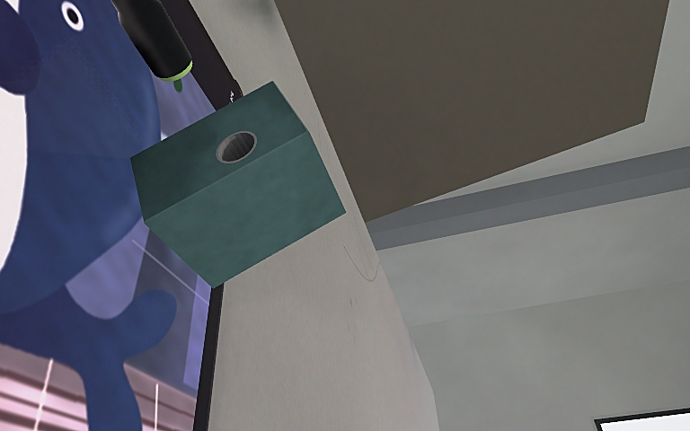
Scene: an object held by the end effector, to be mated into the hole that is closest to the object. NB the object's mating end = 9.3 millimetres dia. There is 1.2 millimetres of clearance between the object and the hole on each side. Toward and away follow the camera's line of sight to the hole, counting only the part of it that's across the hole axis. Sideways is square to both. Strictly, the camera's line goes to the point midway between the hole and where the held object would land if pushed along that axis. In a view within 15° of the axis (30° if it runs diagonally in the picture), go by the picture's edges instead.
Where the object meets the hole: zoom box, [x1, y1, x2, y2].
[90, 0, 360, 270]
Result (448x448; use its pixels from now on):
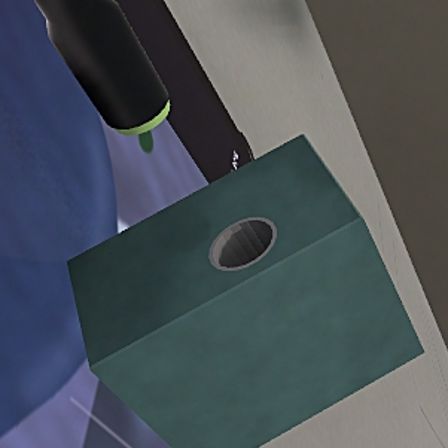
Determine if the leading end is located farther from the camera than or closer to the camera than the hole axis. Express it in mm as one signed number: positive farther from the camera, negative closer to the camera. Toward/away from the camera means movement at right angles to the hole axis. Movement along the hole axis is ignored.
-10
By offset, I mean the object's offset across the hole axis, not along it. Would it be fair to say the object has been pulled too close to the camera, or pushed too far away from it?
pulled
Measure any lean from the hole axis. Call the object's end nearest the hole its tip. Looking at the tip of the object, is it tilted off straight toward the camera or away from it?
Away
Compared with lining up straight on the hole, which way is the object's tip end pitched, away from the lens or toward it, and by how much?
Away from the lens, 6°
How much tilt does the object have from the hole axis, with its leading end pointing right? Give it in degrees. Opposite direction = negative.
-2
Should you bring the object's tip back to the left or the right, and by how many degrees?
The right, 2°
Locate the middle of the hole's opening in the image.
(242, 243)
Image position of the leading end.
(141, 114)
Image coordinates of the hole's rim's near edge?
(254, 260)
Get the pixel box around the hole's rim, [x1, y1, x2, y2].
[213, 220, 272, 267]
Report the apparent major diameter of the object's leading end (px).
68 px
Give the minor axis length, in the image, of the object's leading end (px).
38 px
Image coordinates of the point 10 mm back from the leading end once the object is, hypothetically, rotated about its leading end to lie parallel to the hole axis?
(98, 49)
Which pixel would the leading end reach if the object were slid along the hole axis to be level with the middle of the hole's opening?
(252, 280)
